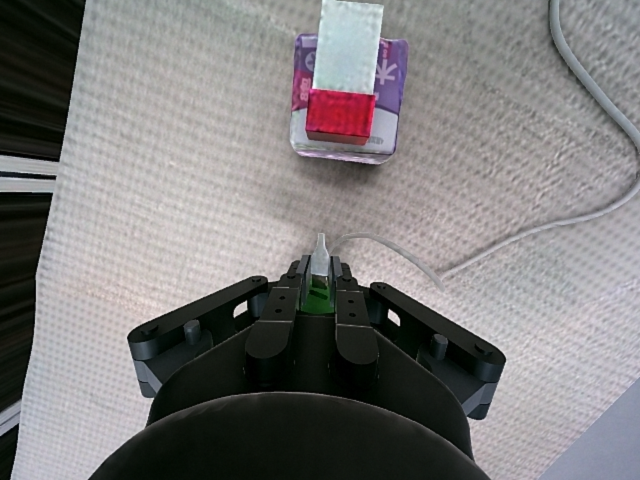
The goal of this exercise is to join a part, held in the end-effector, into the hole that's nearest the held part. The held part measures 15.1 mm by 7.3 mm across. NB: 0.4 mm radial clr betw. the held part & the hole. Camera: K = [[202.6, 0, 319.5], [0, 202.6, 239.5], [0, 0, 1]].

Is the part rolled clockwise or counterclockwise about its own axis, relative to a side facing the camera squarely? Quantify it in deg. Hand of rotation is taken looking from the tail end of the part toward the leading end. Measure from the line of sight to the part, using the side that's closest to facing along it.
Clockwise, 19°

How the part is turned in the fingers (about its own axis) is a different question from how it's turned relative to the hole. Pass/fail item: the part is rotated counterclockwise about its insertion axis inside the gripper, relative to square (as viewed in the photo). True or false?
False

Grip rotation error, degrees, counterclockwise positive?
-18°
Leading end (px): (319, 287)
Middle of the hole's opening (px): (318, 294)
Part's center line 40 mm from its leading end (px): (321, 238)
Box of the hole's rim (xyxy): [308, 289, 327, 299]
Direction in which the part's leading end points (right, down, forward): [-0.03, 0.98, 0.20]
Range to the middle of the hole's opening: 16.7 cm
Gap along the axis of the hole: 5.0 mm
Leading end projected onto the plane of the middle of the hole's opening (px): (318, 293)
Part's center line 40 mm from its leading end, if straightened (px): (333, 240)
